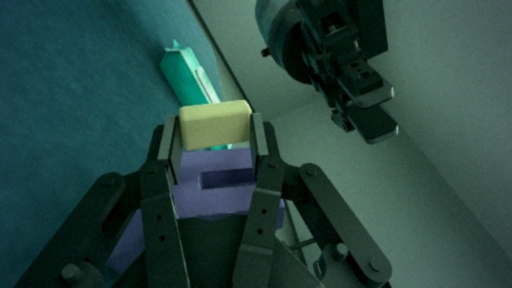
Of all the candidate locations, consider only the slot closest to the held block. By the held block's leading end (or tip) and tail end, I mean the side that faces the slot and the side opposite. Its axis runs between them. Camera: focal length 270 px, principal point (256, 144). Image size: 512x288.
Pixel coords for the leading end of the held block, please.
(216, 141)
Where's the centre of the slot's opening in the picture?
(230, 177)
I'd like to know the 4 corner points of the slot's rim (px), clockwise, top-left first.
(198, 172), (261, 166), (264, 183), (197, 189)
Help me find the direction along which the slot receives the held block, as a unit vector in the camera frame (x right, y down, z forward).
[0.00, 0.80, 0.60]
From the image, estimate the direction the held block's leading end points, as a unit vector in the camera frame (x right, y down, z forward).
[-0.02, 0.82, 0.57]
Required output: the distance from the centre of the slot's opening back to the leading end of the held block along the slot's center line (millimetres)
28.4
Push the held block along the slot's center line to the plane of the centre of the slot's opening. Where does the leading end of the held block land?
(220, 172)
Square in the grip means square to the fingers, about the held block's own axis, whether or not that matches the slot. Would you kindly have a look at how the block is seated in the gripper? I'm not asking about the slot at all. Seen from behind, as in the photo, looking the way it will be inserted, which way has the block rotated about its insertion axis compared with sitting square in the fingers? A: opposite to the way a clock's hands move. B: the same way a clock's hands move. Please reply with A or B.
A
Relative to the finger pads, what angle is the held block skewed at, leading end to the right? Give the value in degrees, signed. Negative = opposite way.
1
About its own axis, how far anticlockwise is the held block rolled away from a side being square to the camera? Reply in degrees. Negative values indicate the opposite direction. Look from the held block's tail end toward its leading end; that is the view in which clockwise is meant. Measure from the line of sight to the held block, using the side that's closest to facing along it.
8
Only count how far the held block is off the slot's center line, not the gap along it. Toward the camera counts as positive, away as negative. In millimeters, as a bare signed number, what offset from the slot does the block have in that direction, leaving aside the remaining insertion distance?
-6.2
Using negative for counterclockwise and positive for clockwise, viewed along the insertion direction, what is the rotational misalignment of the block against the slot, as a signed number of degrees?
-10°
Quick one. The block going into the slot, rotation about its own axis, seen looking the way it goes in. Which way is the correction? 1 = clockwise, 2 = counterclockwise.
1
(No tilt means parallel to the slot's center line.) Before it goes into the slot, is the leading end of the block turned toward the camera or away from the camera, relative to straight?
toward
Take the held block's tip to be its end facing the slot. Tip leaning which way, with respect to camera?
Toward the camera.
